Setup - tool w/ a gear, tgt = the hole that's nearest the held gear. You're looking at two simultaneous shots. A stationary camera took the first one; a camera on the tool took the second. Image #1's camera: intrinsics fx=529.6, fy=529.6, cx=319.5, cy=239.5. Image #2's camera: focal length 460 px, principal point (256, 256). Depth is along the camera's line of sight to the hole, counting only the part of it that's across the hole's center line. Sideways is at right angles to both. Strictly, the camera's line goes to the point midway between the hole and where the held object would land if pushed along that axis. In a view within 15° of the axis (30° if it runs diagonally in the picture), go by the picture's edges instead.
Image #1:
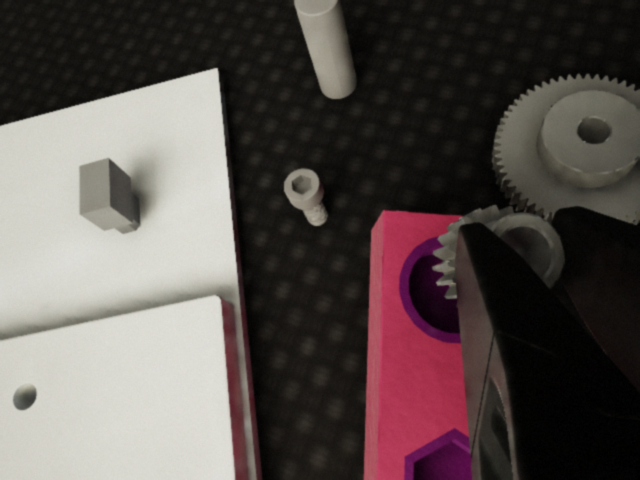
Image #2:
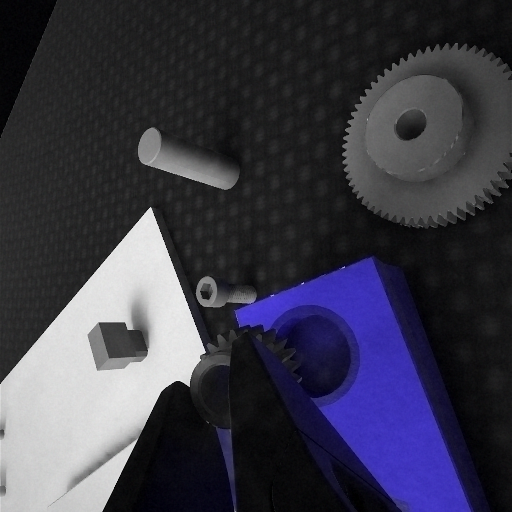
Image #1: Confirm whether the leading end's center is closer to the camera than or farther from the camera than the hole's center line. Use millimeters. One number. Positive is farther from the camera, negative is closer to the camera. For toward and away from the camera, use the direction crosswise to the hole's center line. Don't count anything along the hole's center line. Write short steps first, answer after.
Image #1: leading end at (481, 264), hole at (453, 287)
Image #2: leading end at (257, 370), hole at (309, 355)
Let g be the gap along the axis, d the offset away from image #1's camera, and s the offset downward in image #1
s ≈ -1.6 mm
In image #1 it looks 8.0 mm out along the axis: 0.35 g + 0.94 d + 0.01 s = 8.0
In image #2 it looks 13.3 mm out along the axis: 0.31 g - 0.76 d - 0.58 s = 13.3
Solving: g = 31.8 mm, d = -3.3 mm
=> -3.3
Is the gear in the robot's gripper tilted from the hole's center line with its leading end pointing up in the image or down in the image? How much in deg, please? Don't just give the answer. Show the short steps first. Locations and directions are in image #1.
Leading end at (481, 264)
20 mm back along its center line: (524, 254)
If it were straight, that would be at (521, 241)
The difference has a component of 13.1 px down in the image
At about 5.53 px/mm, that's 13.1 / 5.53 = 2.4 mm
Its rear end leans asin(2.4 / 20) = 7° that way, so its leading end points up in the image
=> up, 7°
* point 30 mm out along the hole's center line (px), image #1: (494, 265)
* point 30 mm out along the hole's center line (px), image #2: (273, 363)
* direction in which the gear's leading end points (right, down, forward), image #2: [0.34, 0.03, 0.94]
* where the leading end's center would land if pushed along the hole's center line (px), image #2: (298, 360)
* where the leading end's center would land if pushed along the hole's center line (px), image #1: (439, 288)
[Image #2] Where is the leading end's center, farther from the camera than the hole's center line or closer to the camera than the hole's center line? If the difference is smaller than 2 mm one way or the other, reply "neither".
farther
